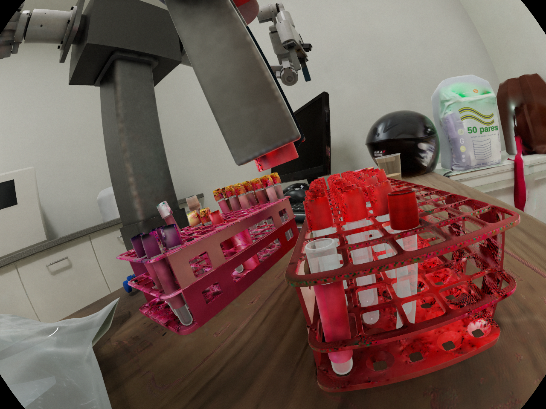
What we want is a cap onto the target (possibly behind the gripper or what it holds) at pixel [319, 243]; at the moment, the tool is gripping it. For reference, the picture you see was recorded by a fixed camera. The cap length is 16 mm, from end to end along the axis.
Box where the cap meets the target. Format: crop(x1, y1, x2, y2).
crop(200, 90, 390, 280)
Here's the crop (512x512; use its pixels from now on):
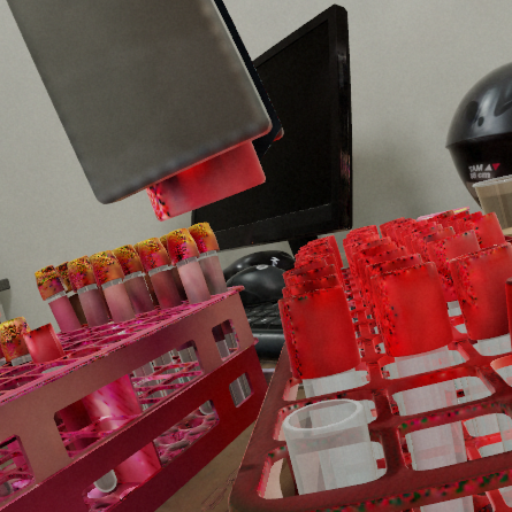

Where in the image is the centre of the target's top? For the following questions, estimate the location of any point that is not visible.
x=322, y=413

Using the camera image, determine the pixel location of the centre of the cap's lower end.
x=212, y=201

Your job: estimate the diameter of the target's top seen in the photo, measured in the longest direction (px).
84

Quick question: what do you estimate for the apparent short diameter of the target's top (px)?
28

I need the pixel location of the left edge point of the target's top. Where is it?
x=281, y=424

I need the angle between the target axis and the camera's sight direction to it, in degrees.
70

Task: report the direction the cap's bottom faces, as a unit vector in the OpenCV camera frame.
[0.36, 0.92, 0.18]

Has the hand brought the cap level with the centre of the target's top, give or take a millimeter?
no

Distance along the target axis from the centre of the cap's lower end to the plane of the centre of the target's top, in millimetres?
30.9 mm

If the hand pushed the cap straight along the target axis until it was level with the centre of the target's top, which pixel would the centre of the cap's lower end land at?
x=271, y=431

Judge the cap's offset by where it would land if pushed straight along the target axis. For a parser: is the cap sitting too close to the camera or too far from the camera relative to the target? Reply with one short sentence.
It is too close to the camera.

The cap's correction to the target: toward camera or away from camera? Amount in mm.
Away from camera, 1.9 mm.

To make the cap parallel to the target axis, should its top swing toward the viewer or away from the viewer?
away
